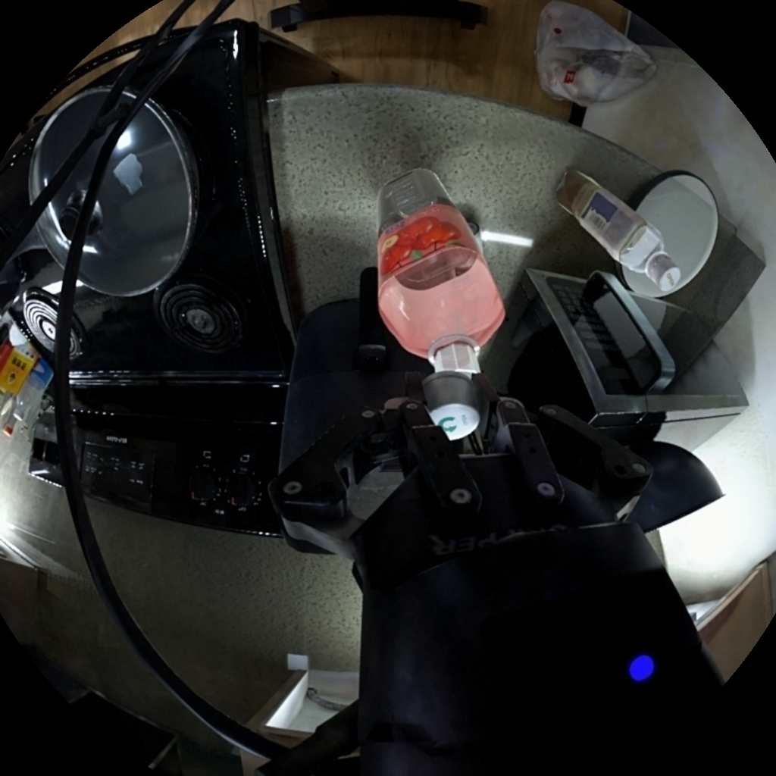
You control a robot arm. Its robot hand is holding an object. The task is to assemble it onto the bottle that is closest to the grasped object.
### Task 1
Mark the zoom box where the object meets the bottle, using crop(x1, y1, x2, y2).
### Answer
crop(360, 350, 480, 470)
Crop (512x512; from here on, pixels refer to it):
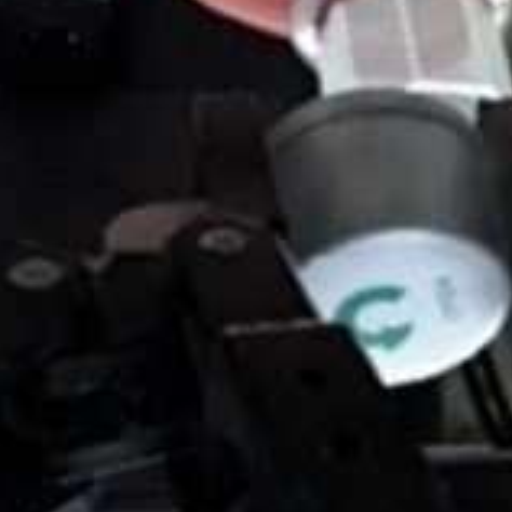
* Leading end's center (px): (367, 174)
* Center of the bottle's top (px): (427, 142)
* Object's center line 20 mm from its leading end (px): (388, 293)
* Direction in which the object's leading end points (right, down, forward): [0.00, -0.71, 0.71]
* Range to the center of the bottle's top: 17.9 cm
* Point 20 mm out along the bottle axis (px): (451, 270)
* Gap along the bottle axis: 0.0059 m
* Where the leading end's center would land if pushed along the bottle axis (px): (361, 138)
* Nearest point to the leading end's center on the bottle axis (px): (434, 178)

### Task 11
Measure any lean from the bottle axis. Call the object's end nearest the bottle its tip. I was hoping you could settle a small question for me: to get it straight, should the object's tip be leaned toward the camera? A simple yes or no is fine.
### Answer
Yes

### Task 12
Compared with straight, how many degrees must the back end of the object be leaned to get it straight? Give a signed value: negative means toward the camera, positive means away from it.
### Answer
+9.5°

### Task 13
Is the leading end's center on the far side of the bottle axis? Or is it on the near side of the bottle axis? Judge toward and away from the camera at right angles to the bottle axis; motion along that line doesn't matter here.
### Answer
Near side

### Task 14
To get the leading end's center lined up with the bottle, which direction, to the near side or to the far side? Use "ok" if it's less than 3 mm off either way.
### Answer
Far side

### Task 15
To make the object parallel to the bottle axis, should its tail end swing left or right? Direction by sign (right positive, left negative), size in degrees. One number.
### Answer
-1.4
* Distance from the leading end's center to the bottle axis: 0.0093 m
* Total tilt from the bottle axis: 9.6 degrees
